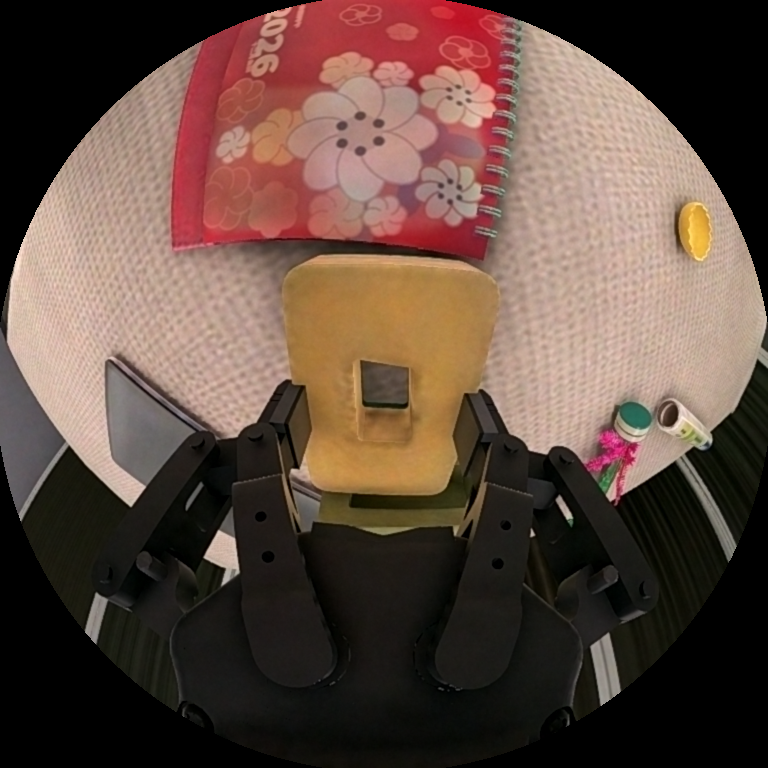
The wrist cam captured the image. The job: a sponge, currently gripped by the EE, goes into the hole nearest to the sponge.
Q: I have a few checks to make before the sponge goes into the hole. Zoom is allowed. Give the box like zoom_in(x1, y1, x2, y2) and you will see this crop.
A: zoom_in(140, 240, 510, 610)
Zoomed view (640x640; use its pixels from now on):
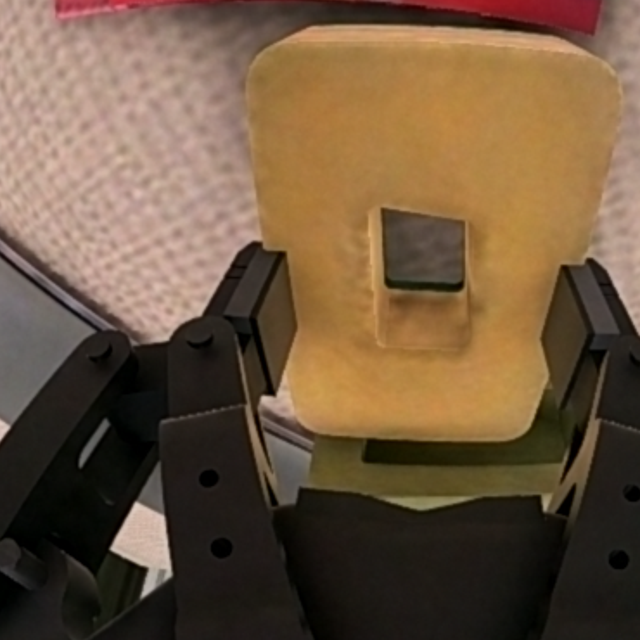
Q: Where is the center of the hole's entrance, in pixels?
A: (477, 425)
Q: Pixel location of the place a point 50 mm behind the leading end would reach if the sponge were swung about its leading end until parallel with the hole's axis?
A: (425, 287)
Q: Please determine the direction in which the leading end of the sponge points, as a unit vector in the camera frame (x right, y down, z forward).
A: [-0.05, 0.83, 0.55]
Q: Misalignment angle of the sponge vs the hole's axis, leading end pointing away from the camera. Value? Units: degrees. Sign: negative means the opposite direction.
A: 0
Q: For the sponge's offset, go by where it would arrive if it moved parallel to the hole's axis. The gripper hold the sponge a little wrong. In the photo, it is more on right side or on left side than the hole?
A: Left side
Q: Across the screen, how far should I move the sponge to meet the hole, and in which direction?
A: 22 mm to the right
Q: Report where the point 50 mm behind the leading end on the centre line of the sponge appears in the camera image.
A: (419, 286)
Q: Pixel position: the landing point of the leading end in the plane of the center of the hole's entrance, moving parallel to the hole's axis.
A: (413, 407)
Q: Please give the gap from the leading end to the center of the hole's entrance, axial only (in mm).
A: 1 mm
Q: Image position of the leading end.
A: (413, 406)
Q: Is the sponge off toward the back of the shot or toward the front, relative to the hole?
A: Toward the back
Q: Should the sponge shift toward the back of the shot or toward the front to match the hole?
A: Toward the front
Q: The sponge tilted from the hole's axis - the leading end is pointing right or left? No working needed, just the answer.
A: right
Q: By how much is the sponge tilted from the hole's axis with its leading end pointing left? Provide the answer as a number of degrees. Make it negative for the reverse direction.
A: -2
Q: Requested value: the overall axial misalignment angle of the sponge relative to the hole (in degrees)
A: 2°
